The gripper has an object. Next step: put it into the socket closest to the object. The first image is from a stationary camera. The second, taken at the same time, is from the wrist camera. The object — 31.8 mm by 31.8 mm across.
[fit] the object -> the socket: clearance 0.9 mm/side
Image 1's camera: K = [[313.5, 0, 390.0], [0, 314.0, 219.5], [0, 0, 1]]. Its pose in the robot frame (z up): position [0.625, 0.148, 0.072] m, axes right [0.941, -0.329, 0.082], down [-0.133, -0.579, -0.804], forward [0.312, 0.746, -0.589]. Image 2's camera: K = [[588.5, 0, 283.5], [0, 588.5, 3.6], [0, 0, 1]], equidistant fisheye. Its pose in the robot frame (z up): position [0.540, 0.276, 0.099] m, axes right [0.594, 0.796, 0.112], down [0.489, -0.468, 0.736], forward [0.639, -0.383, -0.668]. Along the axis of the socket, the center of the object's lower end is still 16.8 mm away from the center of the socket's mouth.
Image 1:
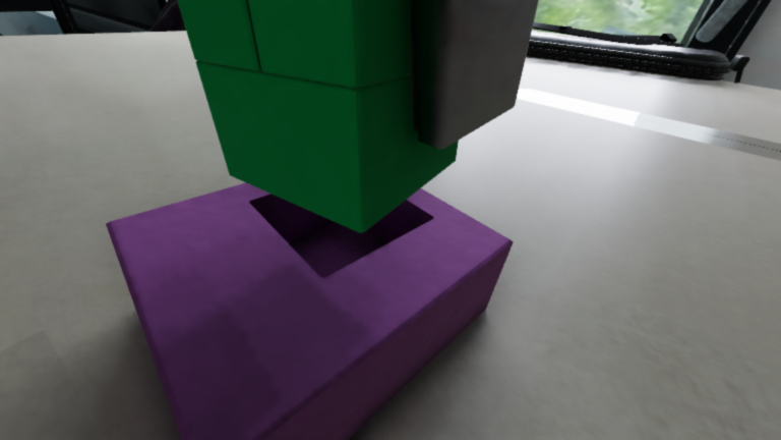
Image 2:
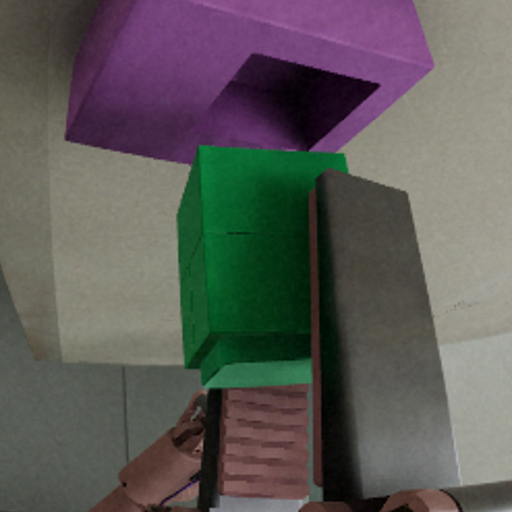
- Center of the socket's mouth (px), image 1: (342, 209)
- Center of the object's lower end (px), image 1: (349, 167)
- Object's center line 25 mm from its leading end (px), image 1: (339, 16)
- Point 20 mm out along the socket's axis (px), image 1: (341, 133)
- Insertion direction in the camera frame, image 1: [-0.08, 0.80, 0.59]
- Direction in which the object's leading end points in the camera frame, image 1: [-0.02, 0.83, 0.56]
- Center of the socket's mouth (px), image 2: (283, 109)
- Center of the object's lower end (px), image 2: (255, 186)
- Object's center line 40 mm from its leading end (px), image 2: (277, 359)
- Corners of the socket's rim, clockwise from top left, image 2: (252, 52), (382, 84), (307, 152), (189, 130)
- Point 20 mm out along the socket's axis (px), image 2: (293, 186)
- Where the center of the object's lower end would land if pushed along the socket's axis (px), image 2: (249, 124)
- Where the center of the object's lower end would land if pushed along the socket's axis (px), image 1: (348, 233)

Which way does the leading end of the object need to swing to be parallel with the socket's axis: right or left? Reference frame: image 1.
Left

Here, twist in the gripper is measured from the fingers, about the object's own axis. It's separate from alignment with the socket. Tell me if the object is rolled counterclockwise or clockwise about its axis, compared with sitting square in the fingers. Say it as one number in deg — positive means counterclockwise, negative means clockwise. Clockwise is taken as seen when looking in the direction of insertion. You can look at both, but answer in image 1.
14

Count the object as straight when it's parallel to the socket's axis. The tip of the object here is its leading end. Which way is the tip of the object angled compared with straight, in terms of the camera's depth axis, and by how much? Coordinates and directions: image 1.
Toward the camera, 2°

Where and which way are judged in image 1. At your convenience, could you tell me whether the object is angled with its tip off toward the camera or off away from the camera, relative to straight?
Toward

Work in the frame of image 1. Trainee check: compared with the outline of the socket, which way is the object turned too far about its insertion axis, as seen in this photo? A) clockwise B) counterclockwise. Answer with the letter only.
B

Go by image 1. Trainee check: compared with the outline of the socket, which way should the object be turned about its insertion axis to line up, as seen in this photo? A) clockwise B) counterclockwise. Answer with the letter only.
A

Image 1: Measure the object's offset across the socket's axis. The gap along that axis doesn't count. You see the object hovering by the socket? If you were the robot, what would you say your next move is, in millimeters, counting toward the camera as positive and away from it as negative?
-9.7 mm

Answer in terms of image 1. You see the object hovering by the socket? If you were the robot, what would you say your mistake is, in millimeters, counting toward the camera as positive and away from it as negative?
+9.7 mm

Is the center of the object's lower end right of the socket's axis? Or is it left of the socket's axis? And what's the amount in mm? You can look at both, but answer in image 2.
Left, 8.4 mm

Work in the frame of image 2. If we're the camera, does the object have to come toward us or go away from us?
toward us

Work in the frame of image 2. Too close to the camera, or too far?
Too far.

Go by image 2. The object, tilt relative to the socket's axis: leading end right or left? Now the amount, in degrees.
Left, 1°
